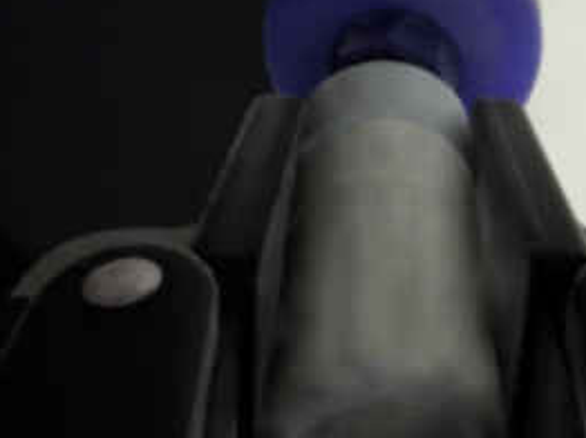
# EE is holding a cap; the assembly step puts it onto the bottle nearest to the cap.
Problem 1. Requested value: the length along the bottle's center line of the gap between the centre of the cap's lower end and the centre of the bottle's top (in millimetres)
4.5
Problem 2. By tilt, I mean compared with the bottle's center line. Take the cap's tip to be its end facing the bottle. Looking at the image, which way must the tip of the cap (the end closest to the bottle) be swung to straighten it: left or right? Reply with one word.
right
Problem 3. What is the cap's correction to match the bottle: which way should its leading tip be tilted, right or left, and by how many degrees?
Right, 7 degrees
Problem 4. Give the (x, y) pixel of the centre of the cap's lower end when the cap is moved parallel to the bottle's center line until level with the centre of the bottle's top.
[387, 126]
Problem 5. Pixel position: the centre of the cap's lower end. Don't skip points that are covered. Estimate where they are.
[382, 141]
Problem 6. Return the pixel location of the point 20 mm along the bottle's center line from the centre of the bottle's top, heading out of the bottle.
[361, 179]
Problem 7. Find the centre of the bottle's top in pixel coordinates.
[384, 103]
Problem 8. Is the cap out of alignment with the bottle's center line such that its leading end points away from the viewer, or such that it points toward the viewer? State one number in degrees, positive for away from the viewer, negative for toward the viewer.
3
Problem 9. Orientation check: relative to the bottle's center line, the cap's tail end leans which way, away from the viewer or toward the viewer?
toward
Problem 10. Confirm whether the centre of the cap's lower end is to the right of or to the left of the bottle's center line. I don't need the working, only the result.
right
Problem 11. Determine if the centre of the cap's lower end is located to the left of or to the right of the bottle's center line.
right
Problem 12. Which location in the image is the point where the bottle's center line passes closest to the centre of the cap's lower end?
[379, 118]
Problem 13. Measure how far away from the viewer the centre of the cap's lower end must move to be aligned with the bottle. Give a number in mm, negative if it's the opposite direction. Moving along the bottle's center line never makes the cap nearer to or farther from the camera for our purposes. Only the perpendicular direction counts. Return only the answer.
-3.5
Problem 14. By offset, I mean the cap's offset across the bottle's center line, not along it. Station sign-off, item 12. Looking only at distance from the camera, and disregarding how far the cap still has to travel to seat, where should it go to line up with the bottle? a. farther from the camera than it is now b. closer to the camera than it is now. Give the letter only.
b
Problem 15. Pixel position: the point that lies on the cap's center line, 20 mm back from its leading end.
[382, 226]
